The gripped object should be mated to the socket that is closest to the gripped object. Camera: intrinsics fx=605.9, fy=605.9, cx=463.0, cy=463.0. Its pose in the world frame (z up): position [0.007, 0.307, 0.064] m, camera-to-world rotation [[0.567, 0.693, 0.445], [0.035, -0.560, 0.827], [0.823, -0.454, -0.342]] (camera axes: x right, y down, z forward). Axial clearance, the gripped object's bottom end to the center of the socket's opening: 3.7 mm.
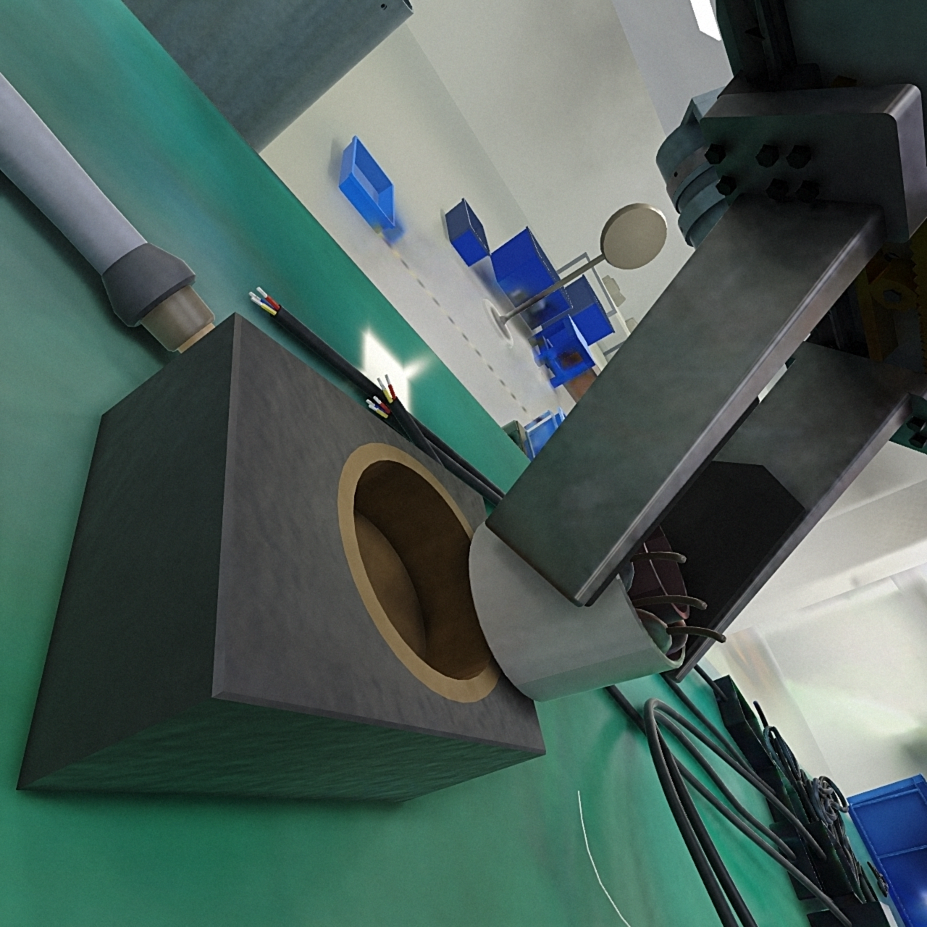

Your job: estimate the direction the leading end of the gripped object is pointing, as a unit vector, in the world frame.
[-0.01, 0.10, -1.00]

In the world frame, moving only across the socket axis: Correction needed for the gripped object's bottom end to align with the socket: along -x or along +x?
-x

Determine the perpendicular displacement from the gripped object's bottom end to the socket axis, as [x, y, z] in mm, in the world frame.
[-30.3, -9.5, 0.0]

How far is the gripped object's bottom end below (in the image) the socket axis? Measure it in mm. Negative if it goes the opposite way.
17

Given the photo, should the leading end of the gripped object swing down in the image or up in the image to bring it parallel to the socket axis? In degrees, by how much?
down, 4 degrees

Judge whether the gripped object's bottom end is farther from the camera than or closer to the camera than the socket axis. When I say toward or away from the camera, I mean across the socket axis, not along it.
farther

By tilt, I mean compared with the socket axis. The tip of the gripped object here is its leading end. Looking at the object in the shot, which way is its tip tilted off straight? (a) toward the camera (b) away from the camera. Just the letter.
b

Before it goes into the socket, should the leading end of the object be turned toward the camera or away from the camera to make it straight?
toward
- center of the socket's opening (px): (431, 563)
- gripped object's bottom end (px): (519, 606)
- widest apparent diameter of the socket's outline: 237 px
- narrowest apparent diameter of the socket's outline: 109 px
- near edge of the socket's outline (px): (369, 582)
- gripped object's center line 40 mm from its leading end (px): (676, 553)
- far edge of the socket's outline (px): (475, 549)
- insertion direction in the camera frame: [-0.82, 0.45, 0.34]
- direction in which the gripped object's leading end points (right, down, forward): [-0.82, 0.39, 0.42]
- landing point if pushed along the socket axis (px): (506, 612)
